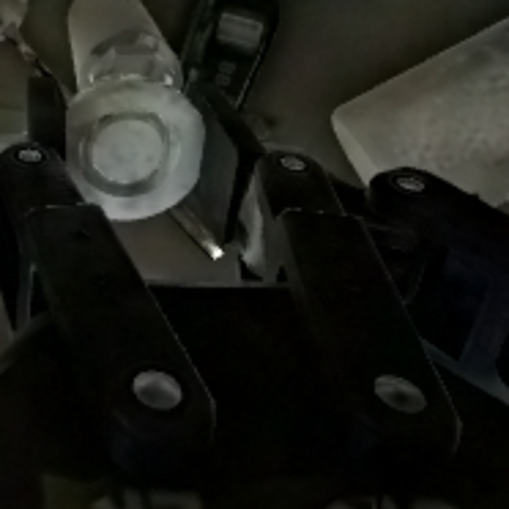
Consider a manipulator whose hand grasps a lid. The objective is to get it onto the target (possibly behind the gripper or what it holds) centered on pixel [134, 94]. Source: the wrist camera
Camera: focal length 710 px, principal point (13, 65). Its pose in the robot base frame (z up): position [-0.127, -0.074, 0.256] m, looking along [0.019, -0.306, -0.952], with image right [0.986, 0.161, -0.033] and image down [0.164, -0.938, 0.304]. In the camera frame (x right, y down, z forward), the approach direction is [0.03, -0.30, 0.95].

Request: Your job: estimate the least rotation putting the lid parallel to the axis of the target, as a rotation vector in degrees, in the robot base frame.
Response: [-4, -3, 0]

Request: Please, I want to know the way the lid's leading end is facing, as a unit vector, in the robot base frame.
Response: [-0.06, 0.07, -1.00]

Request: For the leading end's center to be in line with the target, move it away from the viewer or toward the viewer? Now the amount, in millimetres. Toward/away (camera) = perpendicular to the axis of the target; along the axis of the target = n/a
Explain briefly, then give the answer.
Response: Leading end at (120, 128), target at (134, 94)
Gap along the axis ≈ 16.6 mm
Pushed straight on, it lands at (113, 103)
Its miss has a component of 2.1 px away from the viewer
Scale that way ≈ 3.63 px/mm
Offset = 2.1 / 3.63 = 0.6 mm
Answer: 0.6 mm toward

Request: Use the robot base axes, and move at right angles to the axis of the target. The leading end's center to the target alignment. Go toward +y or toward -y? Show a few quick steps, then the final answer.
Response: Move to the right ≈ 5.9 mm, along [0.88, 0.48, 0.00]
Move away from the viewer ≈ -0.6 mm, along [0.48, -0.88, 0.00]
y: 5.9 × 0.48 + -0.6 × -0.88 = 3.4 mm
Answer: +y

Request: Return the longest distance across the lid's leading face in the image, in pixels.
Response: 121

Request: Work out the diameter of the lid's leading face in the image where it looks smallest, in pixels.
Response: 105

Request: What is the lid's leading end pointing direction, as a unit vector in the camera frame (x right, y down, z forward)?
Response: [-0.01, -0.38, 0.93]

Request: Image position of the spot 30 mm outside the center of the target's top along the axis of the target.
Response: (152, 141)

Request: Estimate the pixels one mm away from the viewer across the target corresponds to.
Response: 3.6

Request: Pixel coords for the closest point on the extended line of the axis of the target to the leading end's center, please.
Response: (143, 118)

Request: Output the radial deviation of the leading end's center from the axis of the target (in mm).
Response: 5.9
